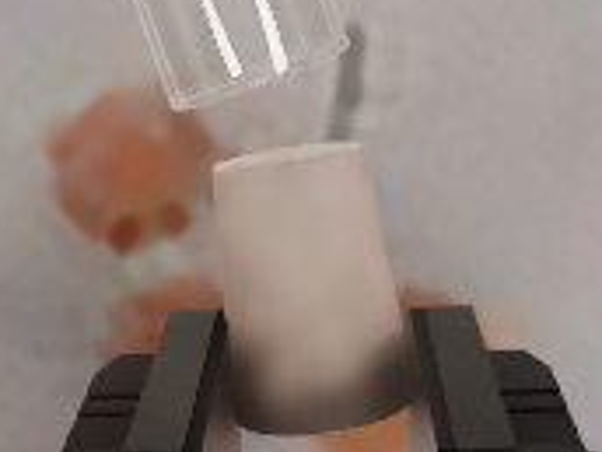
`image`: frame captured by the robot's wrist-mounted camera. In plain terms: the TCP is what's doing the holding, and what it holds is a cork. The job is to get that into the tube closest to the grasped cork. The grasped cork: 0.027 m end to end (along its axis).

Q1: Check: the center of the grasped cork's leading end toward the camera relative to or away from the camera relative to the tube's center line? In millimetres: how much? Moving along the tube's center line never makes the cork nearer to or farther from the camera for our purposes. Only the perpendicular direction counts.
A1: Unclear from this view: probably between 12 mm toward and 9 mm away. I'd look again from closer, or from another side.
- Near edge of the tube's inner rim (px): (263, 84)
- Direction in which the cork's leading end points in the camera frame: [-0.15, -0.99, -0.06]
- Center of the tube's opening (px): (261, 78)

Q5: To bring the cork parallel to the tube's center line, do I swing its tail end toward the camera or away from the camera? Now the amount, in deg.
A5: Away, 1°
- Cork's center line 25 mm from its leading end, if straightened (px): (367, 377)
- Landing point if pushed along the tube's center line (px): (260, 79)
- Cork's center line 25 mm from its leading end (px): (323, 389)
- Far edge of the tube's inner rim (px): (259, 73)
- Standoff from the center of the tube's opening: 8 mm
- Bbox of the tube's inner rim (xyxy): [184, 50, 339, 107]
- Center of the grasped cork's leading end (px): (287, 154)
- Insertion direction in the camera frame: [-0.34, -0.94, -0.07]

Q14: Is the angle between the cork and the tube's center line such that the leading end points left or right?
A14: Right

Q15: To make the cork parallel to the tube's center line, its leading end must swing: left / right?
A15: Left
